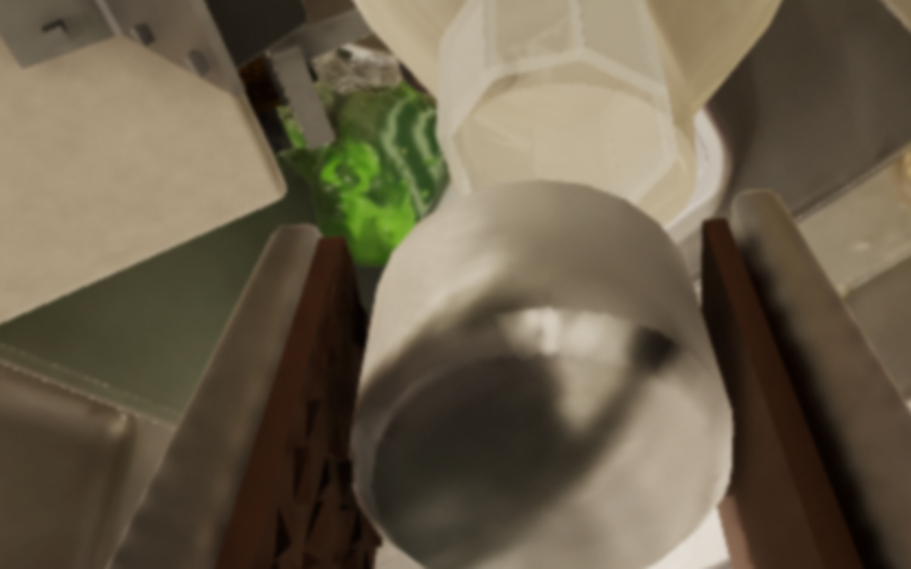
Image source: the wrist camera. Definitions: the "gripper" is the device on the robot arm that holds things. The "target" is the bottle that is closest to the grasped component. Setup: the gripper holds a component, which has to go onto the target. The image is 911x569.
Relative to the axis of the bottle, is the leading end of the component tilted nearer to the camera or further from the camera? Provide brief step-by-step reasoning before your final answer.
If it were straight, the component would be seen about 52° from end-on
It's seen about 38° from end-on
Its rear end leans 52 - 38 = 14° nearer to the camera, so its leading end points further from the camera
So: further

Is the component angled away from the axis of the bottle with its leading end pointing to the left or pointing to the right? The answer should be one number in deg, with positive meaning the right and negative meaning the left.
-1

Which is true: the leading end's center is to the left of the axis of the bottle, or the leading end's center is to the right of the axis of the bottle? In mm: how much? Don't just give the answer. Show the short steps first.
Leading end at (536, 318), bottle at (559, 148)
Gap along the axis ≈ 15.2 mm
Pushed straight on, it lands at (530, 203)
Its miss has a component of 32.5 px to the left
Scale that way ≈ 9.73 px/mm
Offset = 32.5 / 9.73 = 3.3 mm
So: 3.3 mm left

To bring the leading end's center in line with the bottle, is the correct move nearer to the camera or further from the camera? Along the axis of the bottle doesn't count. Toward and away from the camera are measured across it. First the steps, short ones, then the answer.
Leading end at (536, 318), bottle at (559, 148)
Gap along the axis ≈ 15.2 mm
Pushed straight on, it lands at (530, 203)
Its miss has a component of 52.8 px further from the camera
Scale that way ≈ 7.04 px/mm
Offset = 52.8 / 7.04 = 7.5 mm
So: nearer

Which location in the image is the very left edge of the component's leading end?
(375, 331)

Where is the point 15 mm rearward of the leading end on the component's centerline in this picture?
(543, 435)

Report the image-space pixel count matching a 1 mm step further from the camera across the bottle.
7.4

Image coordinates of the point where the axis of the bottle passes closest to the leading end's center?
(569, 262)

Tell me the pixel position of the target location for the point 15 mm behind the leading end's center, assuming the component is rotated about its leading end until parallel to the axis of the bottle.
(544, 464)
